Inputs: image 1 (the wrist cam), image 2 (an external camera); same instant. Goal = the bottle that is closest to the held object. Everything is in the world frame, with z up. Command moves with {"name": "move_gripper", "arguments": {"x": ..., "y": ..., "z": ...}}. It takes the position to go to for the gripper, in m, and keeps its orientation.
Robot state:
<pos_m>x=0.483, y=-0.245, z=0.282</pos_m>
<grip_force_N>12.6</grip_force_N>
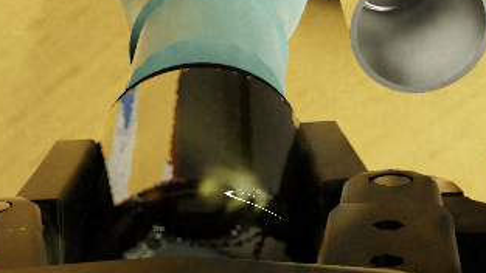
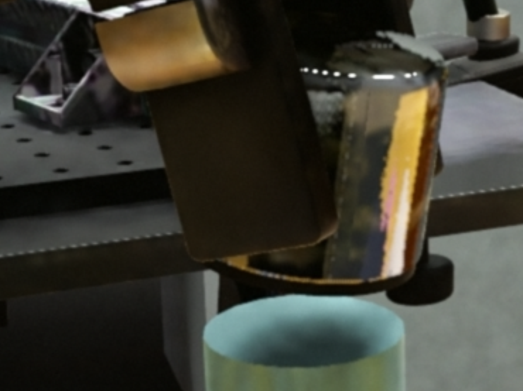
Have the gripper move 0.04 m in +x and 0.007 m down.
{"name": "move_gripper", "arguments": {"x": 0.523, "y": -0.245, "z": 0.275}}

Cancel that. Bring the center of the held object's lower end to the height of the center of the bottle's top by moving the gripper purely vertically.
{"name": "move_gripper", "arguments": {"x": 0.483, "y": -0.245, "z": 0.269}}

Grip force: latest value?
12.6 N
